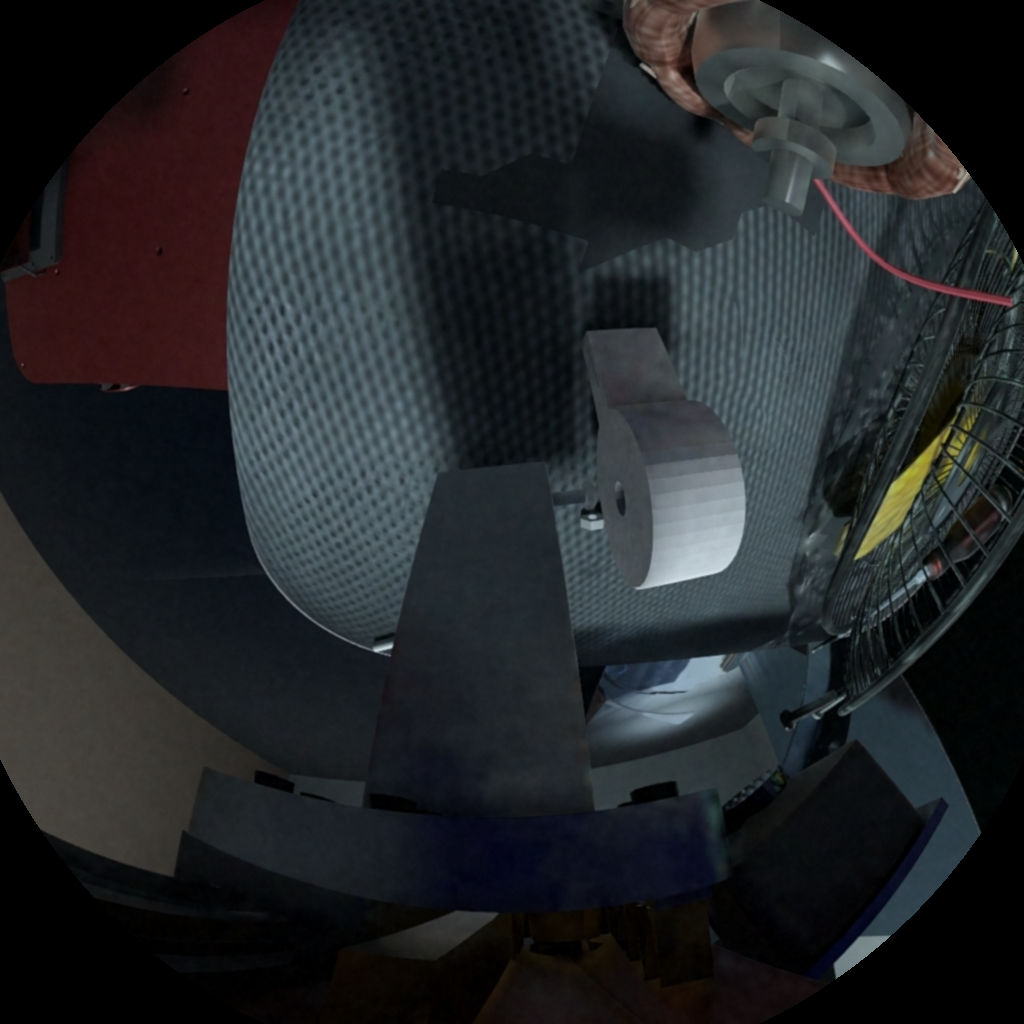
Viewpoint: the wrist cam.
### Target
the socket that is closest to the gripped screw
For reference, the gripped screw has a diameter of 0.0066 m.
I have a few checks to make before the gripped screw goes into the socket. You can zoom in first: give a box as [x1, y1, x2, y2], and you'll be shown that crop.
[550, 440, 650, 540]
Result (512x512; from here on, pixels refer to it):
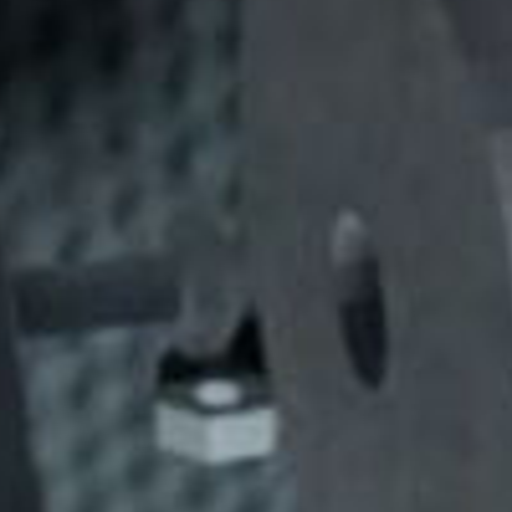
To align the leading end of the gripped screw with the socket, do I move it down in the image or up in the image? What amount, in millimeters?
Down, 1.8 mm
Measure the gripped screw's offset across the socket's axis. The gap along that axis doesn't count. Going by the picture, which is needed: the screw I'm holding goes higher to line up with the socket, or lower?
lower
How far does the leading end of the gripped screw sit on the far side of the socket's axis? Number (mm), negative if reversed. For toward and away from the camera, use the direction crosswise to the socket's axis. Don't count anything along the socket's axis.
2.9
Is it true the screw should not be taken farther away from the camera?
Yes
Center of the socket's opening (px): (359, 301)
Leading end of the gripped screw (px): (236, 277)
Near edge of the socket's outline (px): (385, 298)
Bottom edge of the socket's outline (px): (372, 393)
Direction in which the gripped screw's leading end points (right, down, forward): [0.99, -0.12, -0.01]
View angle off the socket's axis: 74.3°
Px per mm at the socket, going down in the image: 23.1
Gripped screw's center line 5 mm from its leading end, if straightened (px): (126, 293)
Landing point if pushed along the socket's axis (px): (336, 263)
